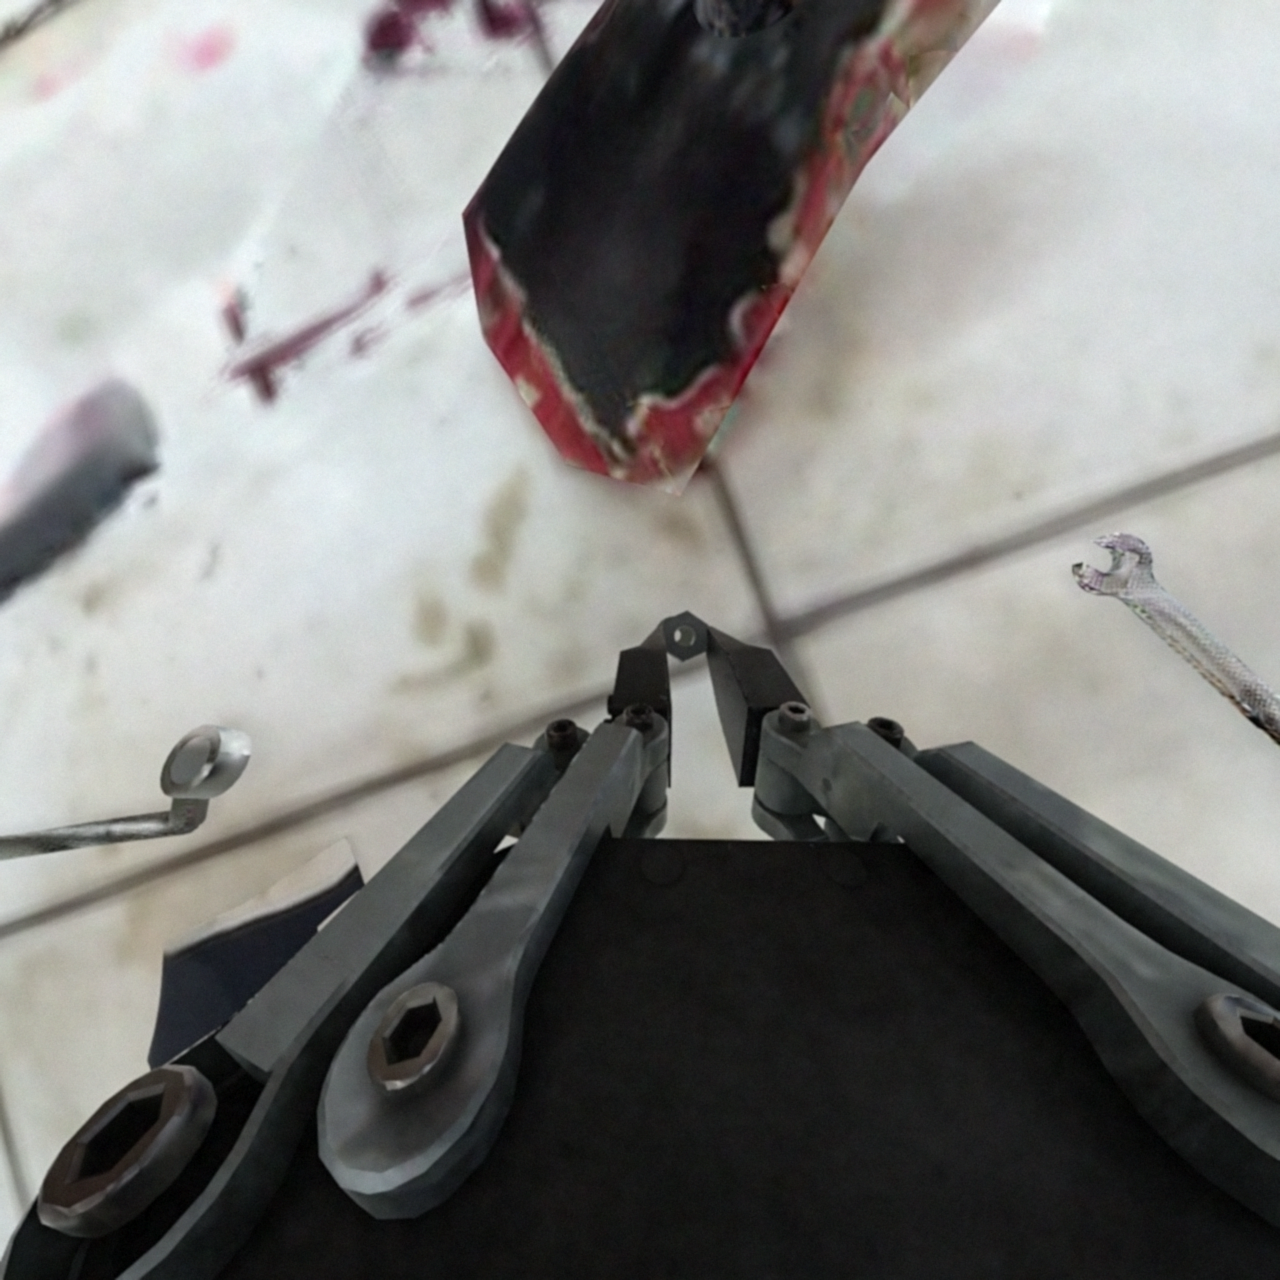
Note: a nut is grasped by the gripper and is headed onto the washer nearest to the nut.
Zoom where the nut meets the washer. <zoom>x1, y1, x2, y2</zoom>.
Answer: <zoom>630, 580, 730, 680</zoom>
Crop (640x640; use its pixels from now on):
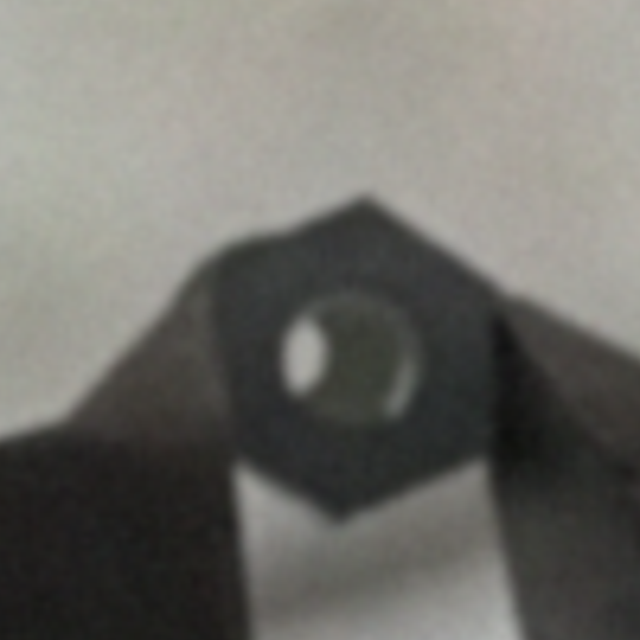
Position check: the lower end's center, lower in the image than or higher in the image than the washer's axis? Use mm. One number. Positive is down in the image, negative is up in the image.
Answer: 2.1
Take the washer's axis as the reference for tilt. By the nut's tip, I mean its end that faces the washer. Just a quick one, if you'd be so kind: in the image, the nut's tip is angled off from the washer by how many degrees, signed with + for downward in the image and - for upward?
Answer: +5°
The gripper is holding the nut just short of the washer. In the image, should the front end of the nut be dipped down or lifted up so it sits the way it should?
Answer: up
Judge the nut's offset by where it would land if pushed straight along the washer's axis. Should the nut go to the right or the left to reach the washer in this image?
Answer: The left
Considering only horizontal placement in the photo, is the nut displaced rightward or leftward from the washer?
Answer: It's displaced rightward.
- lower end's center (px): [341, 374]
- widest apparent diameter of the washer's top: 247 px
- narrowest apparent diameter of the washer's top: 242 px
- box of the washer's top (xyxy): [158, 230, 404, 475]
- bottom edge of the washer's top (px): [281, 476]
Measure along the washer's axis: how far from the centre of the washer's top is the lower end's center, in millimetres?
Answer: Hard to tell from nearly end-on: roughly 13 to 30 mm. A side view would help.
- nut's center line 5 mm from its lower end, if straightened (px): [342, 371]
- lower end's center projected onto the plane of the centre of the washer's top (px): [335, 385]
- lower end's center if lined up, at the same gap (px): [276, 336]
